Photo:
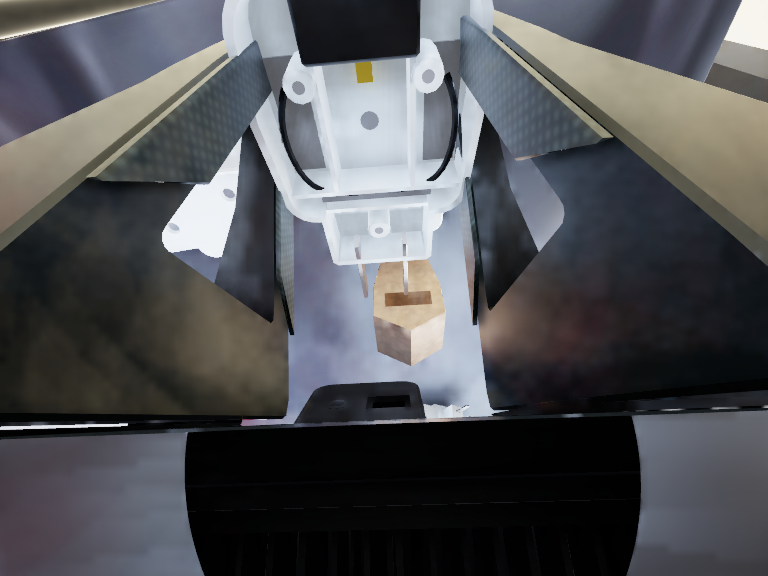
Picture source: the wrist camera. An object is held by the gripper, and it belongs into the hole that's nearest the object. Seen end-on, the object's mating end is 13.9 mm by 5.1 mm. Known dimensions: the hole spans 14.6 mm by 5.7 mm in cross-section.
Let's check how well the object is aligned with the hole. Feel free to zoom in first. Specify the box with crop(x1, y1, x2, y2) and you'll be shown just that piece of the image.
crop(260, 100, 520, 360)
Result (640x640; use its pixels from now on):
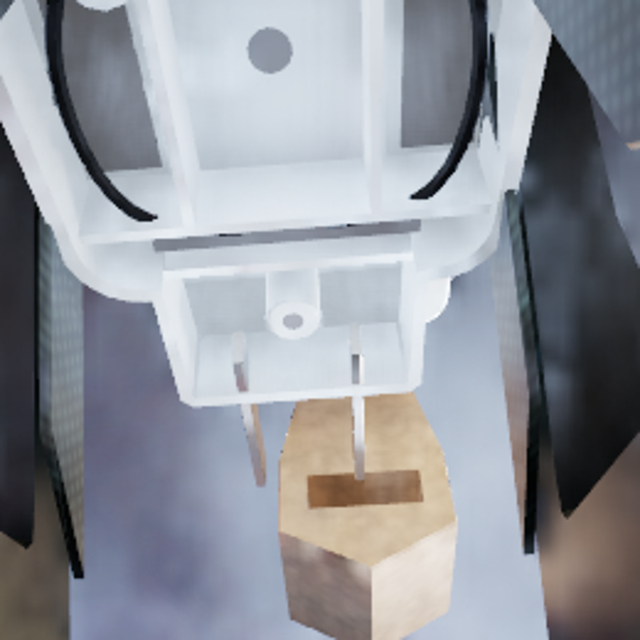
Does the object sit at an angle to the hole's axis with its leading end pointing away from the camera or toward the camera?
away
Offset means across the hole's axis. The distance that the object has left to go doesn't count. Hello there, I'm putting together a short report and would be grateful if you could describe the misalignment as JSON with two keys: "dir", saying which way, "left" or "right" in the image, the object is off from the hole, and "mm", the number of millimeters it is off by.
{"dir": "left", "mm": 6.7}
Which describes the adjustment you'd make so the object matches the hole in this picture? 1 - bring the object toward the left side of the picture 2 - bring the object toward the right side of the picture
2
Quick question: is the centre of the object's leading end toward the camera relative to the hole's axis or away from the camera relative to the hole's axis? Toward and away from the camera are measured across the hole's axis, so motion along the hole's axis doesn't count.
away
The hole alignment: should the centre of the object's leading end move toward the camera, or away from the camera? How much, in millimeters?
toward, 3.0 mm
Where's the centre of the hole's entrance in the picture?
(363, 488)
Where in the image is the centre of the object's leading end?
(310, 469)
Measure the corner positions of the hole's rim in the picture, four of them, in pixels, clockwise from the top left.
(306, 475), (418, 469), (424, 502), (306, 508)
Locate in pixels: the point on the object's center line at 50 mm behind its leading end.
(269, 90)
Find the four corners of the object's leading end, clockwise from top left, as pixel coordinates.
(256, 457), (362, 450), (365, 481), (256, 488)
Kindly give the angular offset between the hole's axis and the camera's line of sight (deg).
43°
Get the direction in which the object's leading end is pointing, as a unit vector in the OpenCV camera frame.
[0.07, 0.61, 0.79]
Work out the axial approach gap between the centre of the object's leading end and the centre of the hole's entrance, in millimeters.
1.0 mm
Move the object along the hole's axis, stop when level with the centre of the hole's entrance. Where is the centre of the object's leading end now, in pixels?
(310, 474)
